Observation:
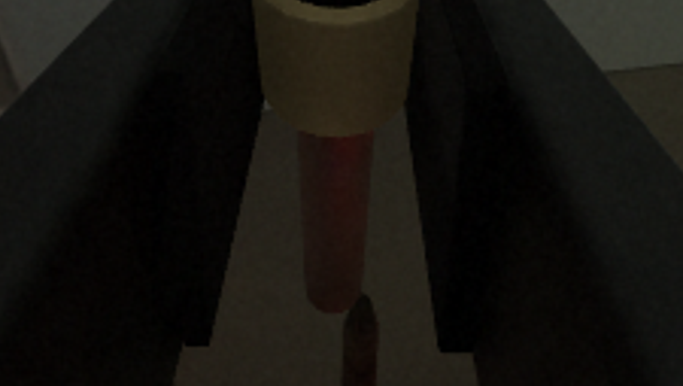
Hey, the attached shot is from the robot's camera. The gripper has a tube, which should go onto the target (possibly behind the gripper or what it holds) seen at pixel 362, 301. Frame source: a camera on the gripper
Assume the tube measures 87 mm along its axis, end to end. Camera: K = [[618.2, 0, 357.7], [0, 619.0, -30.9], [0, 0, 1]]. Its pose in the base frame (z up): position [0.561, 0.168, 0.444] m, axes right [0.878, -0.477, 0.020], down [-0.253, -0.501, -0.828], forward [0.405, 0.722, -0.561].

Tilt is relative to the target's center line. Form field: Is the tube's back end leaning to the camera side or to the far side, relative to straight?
The back end leans 5.2° to the camera side.
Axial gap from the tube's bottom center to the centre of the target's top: 14.1 mm
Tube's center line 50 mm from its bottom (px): (335, 141)
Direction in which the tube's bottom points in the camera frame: [-0.03, 0.77, 0.63]
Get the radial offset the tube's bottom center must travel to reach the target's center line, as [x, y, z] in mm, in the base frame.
[7.3, 0.2, 0.0]
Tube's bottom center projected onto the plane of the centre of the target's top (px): (333, 317)
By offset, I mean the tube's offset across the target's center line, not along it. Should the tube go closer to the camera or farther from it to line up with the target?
Farther
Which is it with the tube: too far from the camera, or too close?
Too close to the camera, 3.7 mm.
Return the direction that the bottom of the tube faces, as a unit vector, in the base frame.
[0.03, 0.08, -1.00]
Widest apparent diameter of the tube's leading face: 59 px
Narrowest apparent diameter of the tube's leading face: 56 px
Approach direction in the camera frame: [-0.02, 0.83, 0.56]
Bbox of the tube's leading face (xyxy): [304, 255, 362, 313]
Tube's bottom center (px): (333, 283)
